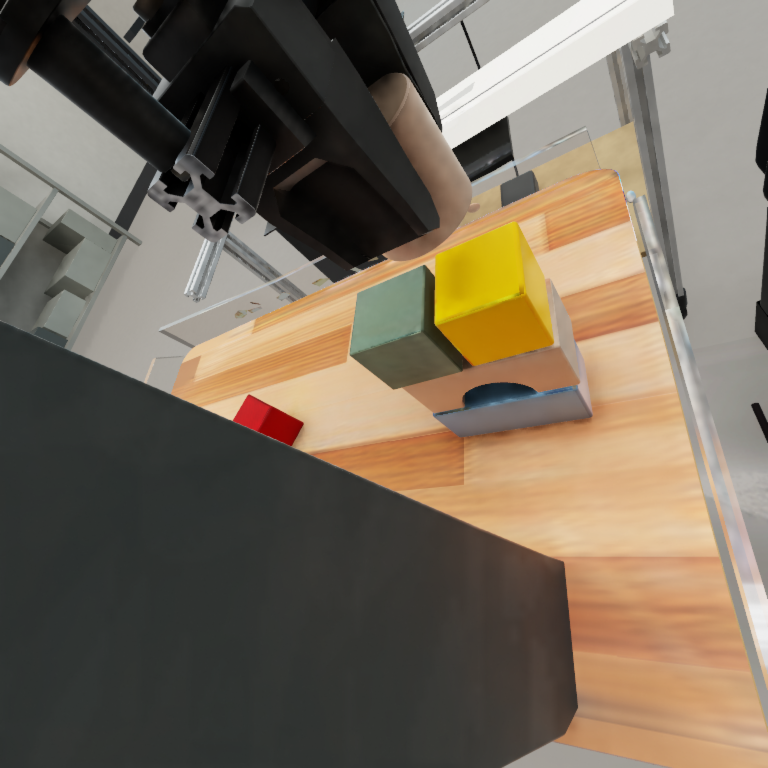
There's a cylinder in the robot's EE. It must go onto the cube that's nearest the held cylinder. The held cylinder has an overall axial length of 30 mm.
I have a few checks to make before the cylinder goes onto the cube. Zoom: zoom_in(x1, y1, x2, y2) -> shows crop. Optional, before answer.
zoom_in(360, 150, 630, 420)
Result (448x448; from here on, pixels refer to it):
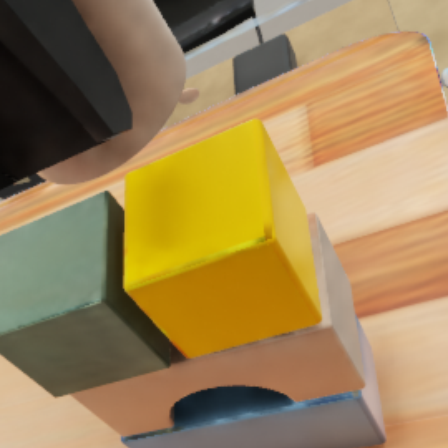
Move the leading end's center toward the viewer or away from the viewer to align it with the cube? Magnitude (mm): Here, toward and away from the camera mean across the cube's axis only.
Toward, 1.6 mm
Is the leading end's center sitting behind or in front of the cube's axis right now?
Behind
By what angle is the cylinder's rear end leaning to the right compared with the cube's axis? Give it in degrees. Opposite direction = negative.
-1
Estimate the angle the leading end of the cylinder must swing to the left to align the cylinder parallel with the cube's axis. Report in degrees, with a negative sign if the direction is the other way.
1
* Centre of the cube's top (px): [189, 201]
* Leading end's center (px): [105, 112]
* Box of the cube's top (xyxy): [120, 112, 274, 290]
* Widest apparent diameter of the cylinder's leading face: 190 px
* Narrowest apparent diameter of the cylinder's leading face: 102 px
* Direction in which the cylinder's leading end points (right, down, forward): [0.58, 0.42, 0.70]
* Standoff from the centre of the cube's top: 25.0 mm
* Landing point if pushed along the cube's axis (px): [173, 206]
